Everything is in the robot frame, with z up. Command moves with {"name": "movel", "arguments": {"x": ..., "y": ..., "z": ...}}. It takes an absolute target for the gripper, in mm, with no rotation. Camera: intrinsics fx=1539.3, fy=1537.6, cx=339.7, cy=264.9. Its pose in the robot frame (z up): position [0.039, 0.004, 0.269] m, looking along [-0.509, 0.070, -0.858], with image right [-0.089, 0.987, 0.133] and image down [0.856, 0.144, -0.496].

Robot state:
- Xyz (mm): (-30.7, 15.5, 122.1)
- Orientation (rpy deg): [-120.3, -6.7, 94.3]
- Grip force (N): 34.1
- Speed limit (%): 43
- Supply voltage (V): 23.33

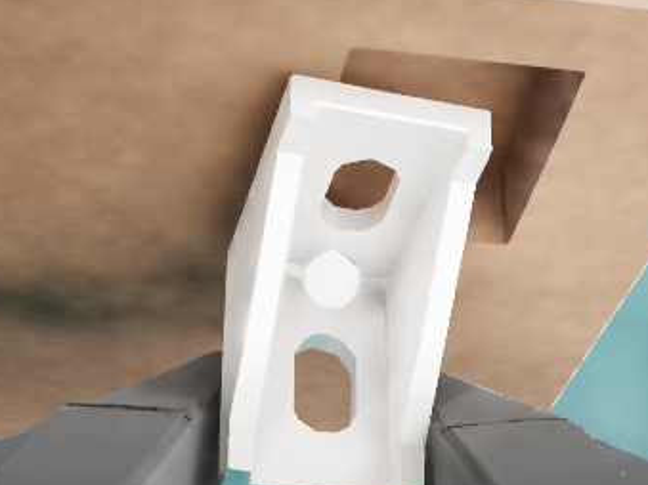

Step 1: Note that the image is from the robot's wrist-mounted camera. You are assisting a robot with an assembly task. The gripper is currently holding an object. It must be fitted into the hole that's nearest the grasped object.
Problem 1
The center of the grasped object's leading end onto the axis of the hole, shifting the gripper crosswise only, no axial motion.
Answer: {"name": "movel", "arguments": {"x": -31.3, "y": 23.0, "z": 123.9}}
